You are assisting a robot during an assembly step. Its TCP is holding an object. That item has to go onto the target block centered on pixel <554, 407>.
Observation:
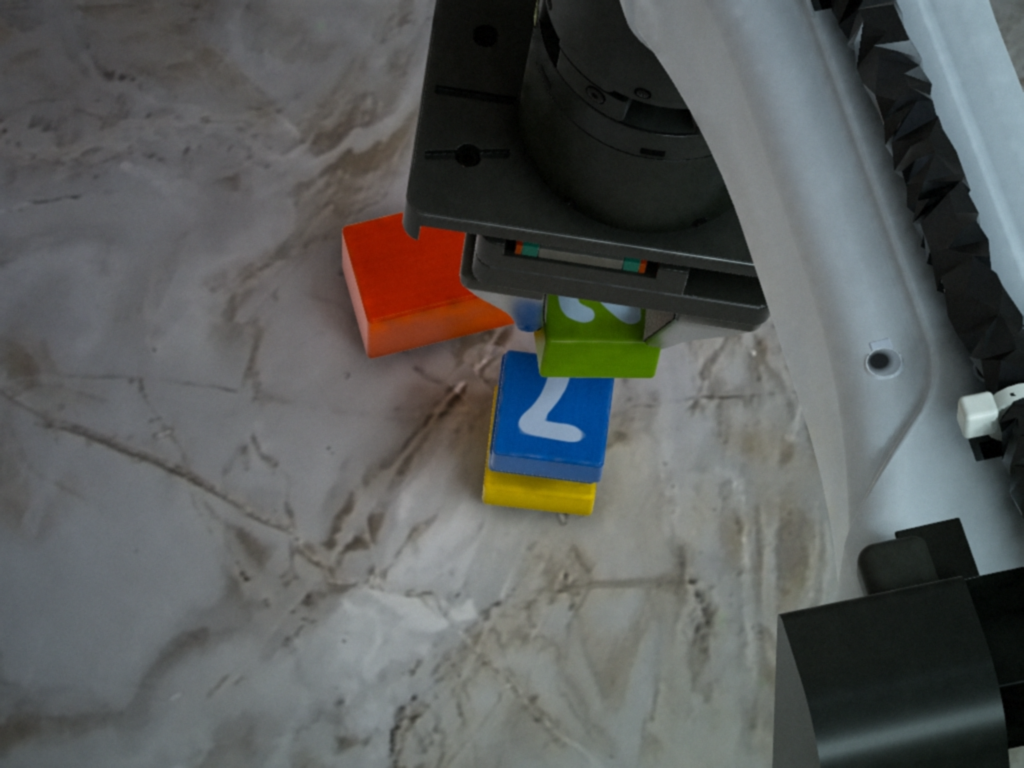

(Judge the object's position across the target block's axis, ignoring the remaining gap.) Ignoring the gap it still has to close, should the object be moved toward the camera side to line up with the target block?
Yes

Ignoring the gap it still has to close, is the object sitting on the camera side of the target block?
No

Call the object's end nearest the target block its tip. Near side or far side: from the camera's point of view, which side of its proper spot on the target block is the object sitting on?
Far side

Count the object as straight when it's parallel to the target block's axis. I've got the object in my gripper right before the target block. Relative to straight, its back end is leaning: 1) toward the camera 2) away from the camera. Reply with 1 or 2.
2

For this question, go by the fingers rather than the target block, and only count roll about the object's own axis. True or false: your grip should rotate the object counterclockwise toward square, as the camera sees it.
False

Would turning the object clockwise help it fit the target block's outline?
Yes.

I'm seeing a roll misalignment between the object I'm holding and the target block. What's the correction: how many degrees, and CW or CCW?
10° CW

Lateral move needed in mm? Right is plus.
-6.2 mm

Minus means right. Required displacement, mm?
6.2 mm

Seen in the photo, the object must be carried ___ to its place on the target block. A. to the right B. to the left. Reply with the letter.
B

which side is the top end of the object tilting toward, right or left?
right

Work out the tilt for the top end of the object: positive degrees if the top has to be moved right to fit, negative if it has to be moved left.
-2°
